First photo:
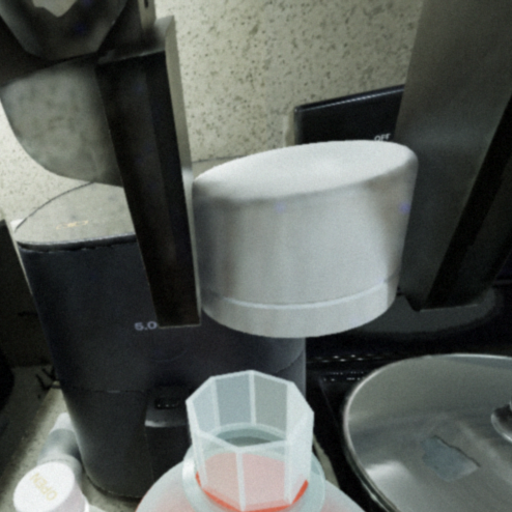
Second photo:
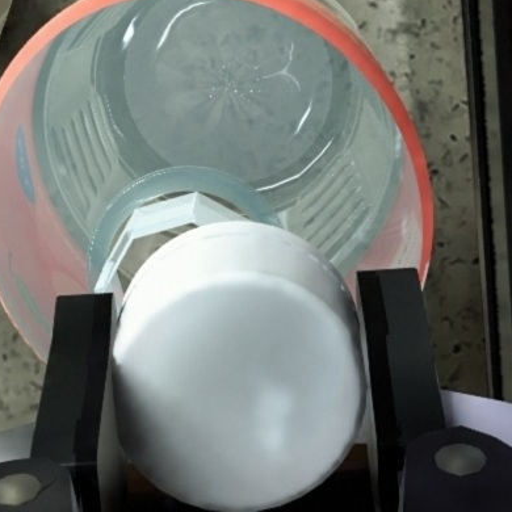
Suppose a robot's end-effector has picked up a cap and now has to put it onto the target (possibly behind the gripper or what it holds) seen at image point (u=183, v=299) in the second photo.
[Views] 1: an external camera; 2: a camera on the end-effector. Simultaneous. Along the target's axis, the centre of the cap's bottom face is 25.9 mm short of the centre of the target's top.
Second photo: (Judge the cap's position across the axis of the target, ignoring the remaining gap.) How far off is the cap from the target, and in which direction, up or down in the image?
1.6 mm up
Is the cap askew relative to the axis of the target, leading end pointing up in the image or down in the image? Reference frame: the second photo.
Up
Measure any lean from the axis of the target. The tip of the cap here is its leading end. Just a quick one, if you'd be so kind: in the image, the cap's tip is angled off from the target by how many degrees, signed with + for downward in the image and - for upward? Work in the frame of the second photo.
-4.4°
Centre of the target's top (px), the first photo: (245, 406)
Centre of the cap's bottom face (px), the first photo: (288, 287)
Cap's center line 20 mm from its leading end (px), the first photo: (288, 167)
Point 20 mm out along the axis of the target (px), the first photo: (241, 323)
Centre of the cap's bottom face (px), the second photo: (238, 336)
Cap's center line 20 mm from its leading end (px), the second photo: (234, 395)
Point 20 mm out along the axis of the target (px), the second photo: (176, 336)
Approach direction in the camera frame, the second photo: [0.01, -0.14, 0.99]
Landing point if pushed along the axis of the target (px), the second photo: (240, 289)
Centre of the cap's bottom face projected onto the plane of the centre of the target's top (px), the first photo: (286, 401)
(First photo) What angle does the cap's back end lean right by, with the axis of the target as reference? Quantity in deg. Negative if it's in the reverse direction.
-0.9
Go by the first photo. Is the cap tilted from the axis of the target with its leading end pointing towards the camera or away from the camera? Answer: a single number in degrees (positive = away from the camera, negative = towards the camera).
4.4
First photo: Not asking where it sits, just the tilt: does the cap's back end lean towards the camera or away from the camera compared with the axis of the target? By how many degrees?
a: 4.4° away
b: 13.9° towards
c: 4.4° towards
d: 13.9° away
c
